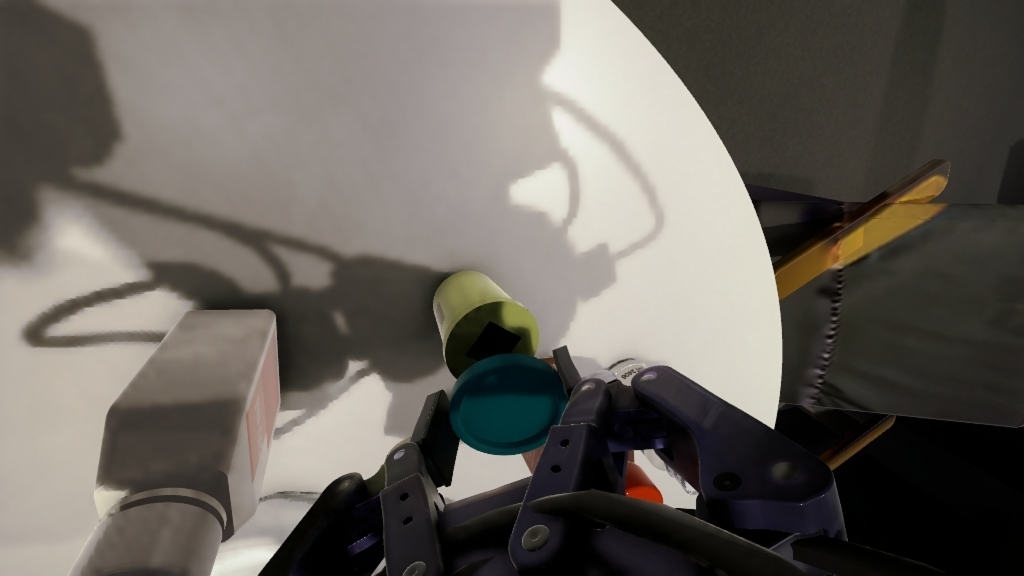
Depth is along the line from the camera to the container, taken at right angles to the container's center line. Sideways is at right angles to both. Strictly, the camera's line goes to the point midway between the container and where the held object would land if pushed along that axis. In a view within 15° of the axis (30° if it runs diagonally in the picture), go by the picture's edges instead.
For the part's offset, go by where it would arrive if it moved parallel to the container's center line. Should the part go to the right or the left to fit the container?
It should go to the right.
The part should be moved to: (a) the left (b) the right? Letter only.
b
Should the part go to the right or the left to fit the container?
It should go to the right.
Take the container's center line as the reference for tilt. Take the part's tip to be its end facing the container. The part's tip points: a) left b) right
b
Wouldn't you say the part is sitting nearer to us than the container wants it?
No
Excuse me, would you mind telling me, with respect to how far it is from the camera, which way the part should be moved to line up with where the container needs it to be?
Nearer the camera
